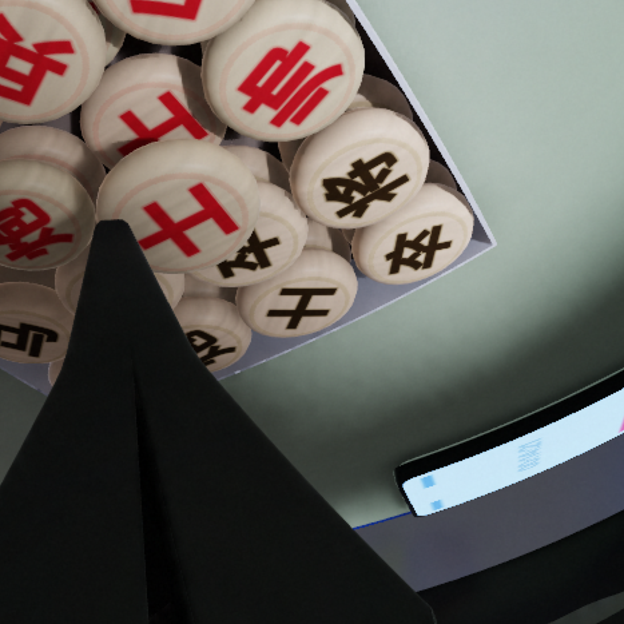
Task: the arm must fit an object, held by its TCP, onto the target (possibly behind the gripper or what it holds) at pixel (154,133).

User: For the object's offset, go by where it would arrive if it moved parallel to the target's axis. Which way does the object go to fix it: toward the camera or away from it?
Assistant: Toward the camera, 4 mm.
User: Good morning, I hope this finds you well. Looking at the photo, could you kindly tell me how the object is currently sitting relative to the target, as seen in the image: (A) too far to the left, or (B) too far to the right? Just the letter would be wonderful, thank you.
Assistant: B
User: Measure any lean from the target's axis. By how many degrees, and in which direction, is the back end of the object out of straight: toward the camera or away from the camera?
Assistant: 3°, toward the camera
